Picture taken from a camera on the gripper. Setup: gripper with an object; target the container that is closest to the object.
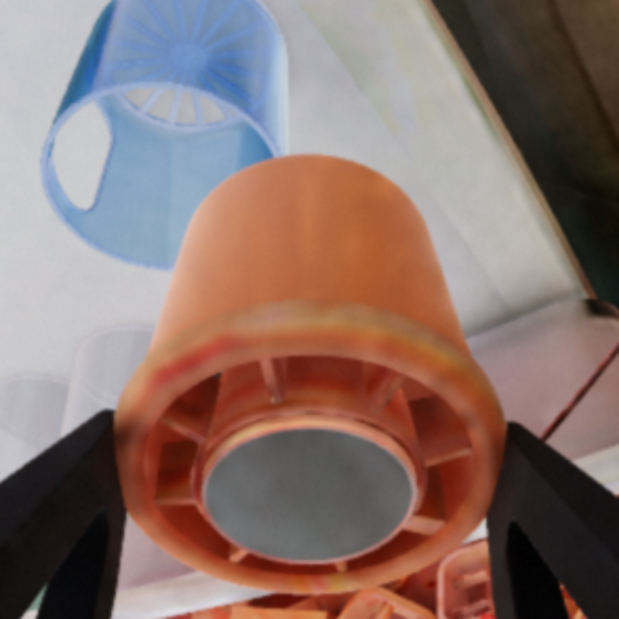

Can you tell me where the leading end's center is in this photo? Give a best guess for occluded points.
(307, 267)

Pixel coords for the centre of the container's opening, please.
(162, 186)

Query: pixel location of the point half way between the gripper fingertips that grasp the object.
(309, 452)

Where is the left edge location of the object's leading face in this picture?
(181, 254)

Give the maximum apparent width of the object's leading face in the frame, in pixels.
251

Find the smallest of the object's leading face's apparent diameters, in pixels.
210

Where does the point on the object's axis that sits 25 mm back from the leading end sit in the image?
(308, 348)

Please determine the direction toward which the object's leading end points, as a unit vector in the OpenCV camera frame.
[0.00, -0.53, 0.85]

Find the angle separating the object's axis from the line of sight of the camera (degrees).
33

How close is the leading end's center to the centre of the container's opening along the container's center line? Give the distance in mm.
26.5 mm

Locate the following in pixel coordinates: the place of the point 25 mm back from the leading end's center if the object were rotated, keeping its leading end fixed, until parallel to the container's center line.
(308, 372)

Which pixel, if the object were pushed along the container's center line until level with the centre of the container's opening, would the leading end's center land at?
(306, 178)

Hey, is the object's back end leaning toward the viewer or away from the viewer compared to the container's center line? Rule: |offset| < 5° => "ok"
Toward

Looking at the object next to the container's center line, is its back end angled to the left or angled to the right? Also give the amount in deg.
2° left

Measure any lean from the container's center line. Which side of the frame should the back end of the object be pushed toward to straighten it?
Right

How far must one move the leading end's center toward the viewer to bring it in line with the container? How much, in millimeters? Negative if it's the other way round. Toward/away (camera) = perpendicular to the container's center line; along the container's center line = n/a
-6.2

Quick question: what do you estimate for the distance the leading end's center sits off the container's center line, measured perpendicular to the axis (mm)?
32.3
